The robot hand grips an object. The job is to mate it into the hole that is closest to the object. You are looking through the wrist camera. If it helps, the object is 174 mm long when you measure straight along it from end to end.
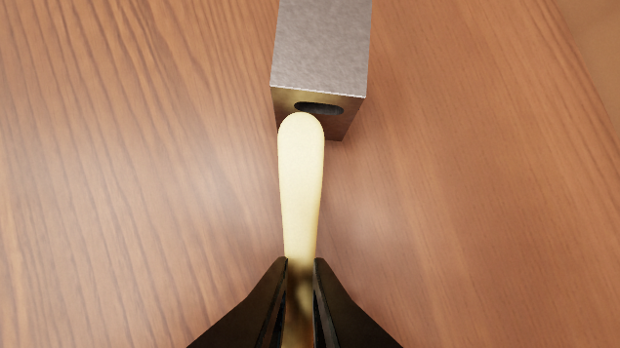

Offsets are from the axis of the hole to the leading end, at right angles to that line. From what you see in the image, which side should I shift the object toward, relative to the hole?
The right
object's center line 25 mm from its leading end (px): (301, 162)
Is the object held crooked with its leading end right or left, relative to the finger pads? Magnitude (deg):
2 degrees left
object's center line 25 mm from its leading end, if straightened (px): (296, 162)
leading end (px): (301, 113)
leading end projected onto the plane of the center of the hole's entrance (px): (301, 113)
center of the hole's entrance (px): (319, 108)
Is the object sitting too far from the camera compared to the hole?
Yes
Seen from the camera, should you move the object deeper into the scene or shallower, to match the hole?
Shallower
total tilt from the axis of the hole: 5 degrees
